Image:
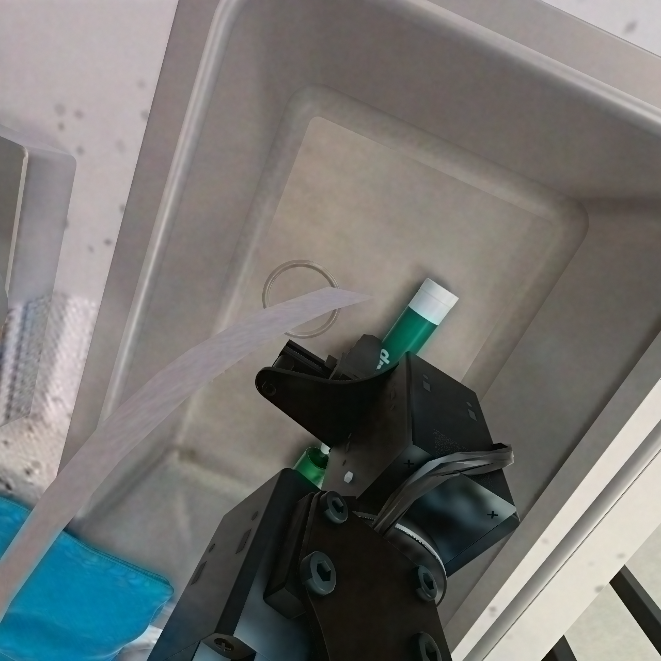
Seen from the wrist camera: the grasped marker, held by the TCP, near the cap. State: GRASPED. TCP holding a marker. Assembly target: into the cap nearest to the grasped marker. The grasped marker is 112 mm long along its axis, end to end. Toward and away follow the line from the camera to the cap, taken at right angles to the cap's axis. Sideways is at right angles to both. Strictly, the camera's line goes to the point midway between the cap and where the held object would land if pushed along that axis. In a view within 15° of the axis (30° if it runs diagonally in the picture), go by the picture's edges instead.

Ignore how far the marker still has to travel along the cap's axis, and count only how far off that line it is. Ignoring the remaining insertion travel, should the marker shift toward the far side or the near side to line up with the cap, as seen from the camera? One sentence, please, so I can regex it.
It should shift toward the near side.
